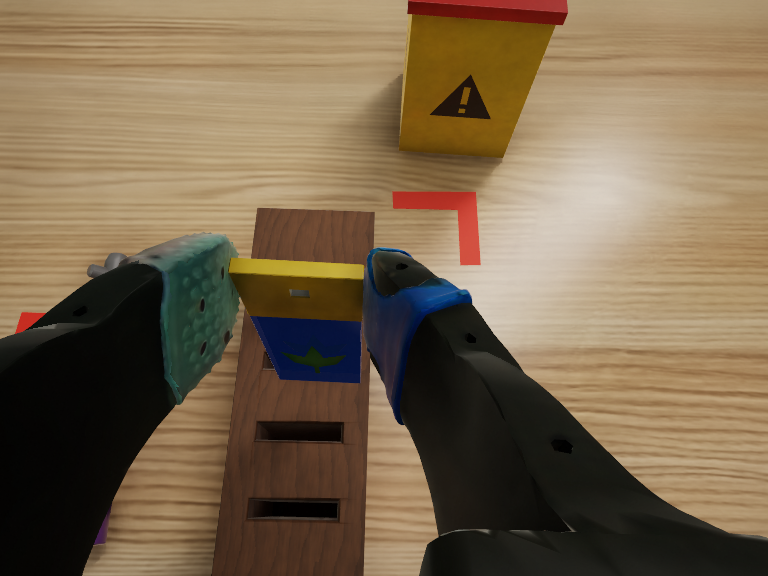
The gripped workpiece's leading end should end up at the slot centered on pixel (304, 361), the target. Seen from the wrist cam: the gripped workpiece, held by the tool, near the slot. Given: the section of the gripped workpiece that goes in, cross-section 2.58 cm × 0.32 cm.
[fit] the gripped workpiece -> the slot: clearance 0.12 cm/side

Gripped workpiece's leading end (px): (320, 376)
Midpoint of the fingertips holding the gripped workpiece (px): (306, 244)
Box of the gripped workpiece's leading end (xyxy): [279, 370, 361, 383]
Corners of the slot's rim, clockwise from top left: (263, 351), (346, 353), (345, 371), (261, 369)
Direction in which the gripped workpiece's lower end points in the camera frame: [-0.04, 0.42, 0.90]
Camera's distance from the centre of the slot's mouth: 19.4 cm
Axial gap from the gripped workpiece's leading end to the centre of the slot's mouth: 14.6 mm
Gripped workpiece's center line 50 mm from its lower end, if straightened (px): (304, 328)
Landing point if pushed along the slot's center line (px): (323, 386)
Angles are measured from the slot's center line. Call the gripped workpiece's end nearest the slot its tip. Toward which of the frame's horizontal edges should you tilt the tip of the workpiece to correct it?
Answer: Toward the top edge
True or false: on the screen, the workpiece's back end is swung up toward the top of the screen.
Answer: True
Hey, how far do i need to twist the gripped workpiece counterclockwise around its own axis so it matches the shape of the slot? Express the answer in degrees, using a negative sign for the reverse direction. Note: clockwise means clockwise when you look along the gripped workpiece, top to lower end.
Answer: 1
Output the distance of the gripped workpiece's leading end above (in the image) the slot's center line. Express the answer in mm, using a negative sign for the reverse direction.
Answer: -8.7
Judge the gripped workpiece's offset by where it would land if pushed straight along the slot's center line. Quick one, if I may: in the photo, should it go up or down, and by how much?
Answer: Up, 8.7 mm
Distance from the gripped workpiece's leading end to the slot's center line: 11.2 mm
